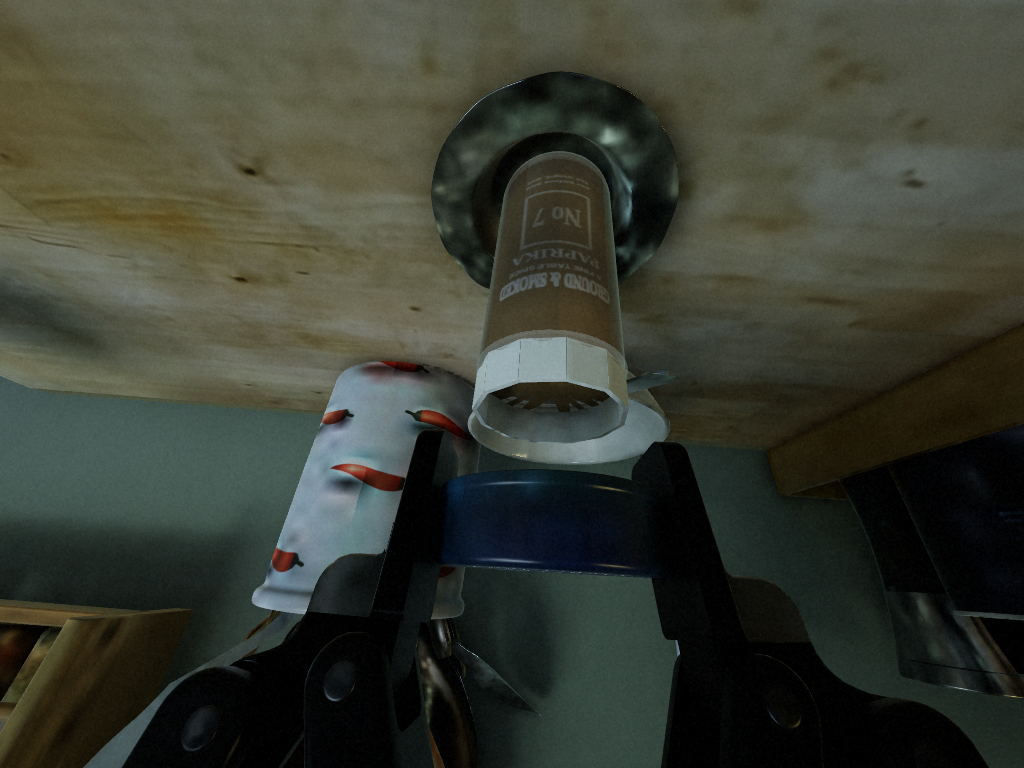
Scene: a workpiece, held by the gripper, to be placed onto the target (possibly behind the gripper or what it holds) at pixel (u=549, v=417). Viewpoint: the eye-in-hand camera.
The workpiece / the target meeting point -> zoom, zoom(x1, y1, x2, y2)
zoom(350, 290, 760, 700)
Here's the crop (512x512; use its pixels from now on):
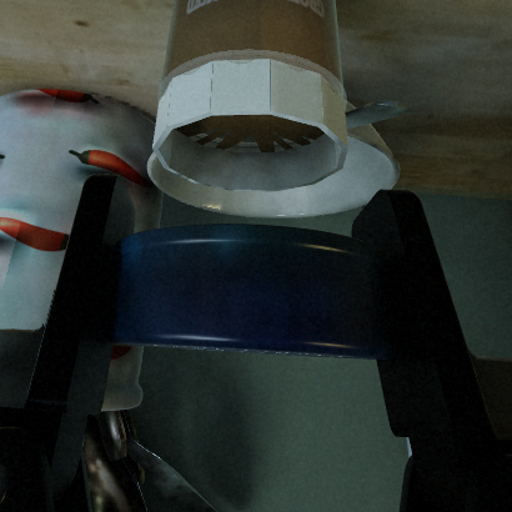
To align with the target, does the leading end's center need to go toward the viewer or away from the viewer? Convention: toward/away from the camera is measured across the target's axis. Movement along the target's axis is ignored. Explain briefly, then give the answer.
Leading end at (245, 258), target at (248, 158)
Gap along the axis ≈ 24.5 mm
Pushed straight on, it lands at (248, 147)
Its miss has a component of 11.6 px toward the viewer
Scale that way ≈ 1.84 px/mm
Offset = 11.6 / 1.84 = 6.3 mm
=> Away
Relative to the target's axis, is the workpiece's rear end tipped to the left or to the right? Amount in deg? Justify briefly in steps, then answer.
Leading end at (245, 258)
10 mm back along its center line: (245, 313)
If it were straight, that would be at (244, 313)
The difference has a component of 0.9 px to the right
At about 5.39 px/mm, that's 0.9 / 5.39 = 0.2 mm
Its rear end leans asin(0.2 / 10) = 1° that way, so its leading end points to the left
=> 1° right
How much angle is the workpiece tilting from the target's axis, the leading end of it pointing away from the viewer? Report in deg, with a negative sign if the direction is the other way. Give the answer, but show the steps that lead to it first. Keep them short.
If it were straight, the workpiece would be seen about 78° from end-on
It's seen about 79° from end-on
Its rear end leans 79 - 78 = 1° away from the viewer, so its leading end points toward the viewer
=> -1
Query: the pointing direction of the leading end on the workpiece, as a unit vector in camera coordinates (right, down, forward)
[0.05, -0.88, 0.48]
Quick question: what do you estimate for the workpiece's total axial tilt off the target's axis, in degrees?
1
